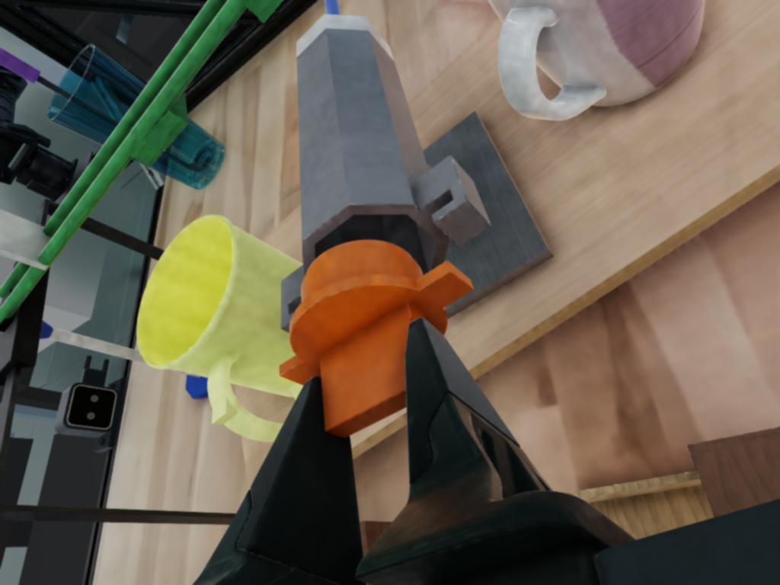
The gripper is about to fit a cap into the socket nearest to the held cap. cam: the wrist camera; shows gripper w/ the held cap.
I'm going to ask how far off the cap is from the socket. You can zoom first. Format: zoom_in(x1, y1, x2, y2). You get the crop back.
zoom_in(190, 200, 490, 500)
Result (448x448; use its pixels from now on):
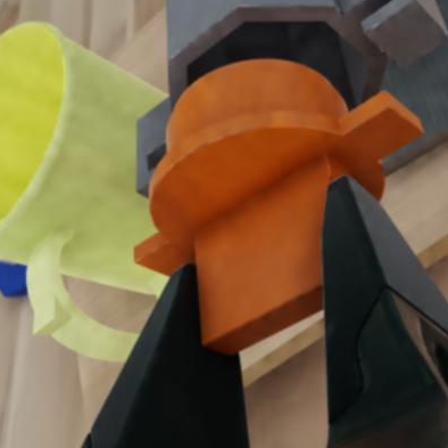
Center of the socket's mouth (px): x=277, y=91
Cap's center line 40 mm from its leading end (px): x=282, y=285
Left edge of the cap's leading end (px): x=171, y=131
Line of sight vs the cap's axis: 50°
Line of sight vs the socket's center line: 45°
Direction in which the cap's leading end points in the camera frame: [-0.15, -0.77, 0.62]
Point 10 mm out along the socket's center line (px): x=283, y=124
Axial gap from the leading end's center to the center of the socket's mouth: 9.7 mm
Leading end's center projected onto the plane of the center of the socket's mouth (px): x=252, y=86
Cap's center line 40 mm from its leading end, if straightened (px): x=278, y=280
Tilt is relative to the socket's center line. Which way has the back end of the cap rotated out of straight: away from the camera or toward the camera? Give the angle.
Away from the camera, 3°
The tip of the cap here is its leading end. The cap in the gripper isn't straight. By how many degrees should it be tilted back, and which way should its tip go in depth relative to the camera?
3°, tip away from the camera
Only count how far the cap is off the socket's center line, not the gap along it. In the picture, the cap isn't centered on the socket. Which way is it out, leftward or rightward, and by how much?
Leftward, 5.4 mm
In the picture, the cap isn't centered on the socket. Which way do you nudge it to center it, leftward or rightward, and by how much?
Rightward, 5.4 mm
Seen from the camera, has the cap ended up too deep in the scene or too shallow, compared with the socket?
Too shallow
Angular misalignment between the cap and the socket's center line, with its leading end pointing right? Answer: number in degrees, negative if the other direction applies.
-1
